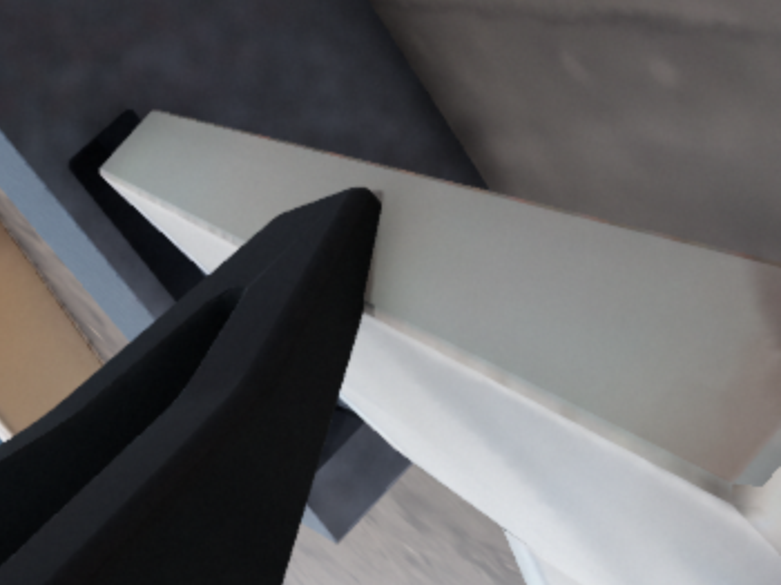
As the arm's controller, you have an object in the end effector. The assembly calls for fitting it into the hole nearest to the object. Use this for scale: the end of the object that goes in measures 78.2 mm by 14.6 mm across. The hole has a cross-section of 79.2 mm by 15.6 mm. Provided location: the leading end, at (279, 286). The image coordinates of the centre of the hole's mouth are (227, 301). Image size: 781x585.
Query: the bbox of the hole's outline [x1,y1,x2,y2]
[65, 106, 367, 474]

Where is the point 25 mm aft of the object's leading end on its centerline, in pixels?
(333, 316)

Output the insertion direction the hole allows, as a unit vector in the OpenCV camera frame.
[-0.42, -0.13, 0.90]

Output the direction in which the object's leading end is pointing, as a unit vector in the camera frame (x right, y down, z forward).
[-0.29, -0.20, 0.94]

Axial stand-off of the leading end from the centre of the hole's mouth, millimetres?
11.2 mm

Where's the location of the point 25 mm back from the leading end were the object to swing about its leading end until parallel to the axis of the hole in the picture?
(353, 306)

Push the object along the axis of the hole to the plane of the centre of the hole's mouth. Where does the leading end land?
(251, 279)

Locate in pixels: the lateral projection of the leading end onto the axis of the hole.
(255, 309)

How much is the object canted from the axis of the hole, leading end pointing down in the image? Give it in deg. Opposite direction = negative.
-6

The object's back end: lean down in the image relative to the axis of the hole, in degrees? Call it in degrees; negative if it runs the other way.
6

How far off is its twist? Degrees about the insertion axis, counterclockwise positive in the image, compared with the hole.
+8

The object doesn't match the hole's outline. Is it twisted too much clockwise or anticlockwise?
anticlockwise

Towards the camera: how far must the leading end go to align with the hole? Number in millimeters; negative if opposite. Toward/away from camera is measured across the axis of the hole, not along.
3.5

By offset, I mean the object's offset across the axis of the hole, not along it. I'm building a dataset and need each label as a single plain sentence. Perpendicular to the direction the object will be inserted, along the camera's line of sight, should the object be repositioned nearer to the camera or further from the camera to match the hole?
It should be repositioned nearer to the camera.

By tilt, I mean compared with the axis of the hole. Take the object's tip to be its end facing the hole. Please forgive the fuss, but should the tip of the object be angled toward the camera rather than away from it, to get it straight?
Yes

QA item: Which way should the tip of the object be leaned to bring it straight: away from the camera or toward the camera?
The tip should be leaned 7° toward the camera.
